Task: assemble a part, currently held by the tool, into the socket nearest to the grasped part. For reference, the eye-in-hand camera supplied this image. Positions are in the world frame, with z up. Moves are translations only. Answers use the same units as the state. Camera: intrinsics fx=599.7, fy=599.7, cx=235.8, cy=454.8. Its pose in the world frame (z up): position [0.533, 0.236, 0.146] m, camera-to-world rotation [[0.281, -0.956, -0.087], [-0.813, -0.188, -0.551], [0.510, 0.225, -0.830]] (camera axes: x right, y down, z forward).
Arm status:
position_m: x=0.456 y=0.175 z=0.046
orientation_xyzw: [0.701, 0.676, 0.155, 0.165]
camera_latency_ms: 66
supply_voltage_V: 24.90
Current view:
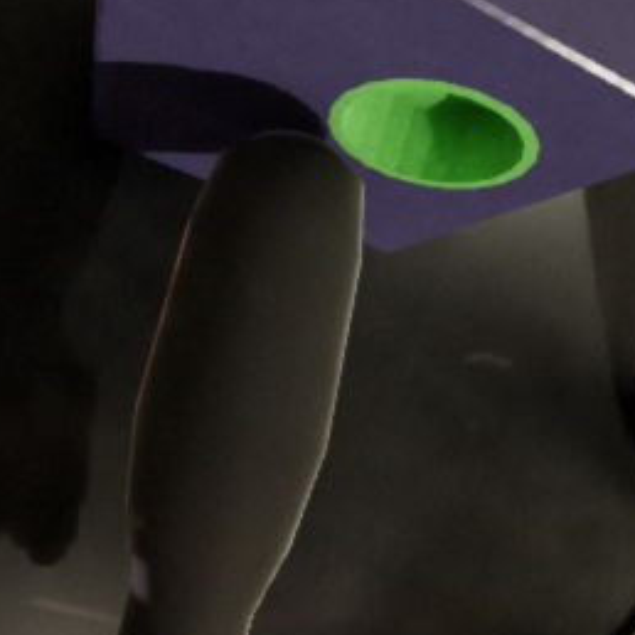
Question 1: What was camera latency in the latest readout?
66 ms
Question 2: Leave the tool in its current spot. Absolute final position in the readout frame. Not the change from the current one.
x=0.456 y=0.175 z=0.046
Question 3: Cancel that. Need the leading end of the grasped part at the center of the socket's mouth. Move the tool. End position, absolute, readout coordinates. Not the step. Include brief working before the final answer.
Now at x=0.456 y=0.175 z=0.046
Move by x=0.005 y=-0.014 z=0.014
x: 0.456 + 0.005 = 0.461
y: 0.175 - 0.014 = 0.161
z: 0.046 + 0.014 = 0.060
Answer: x=0.461 y=0.161 z=0.060
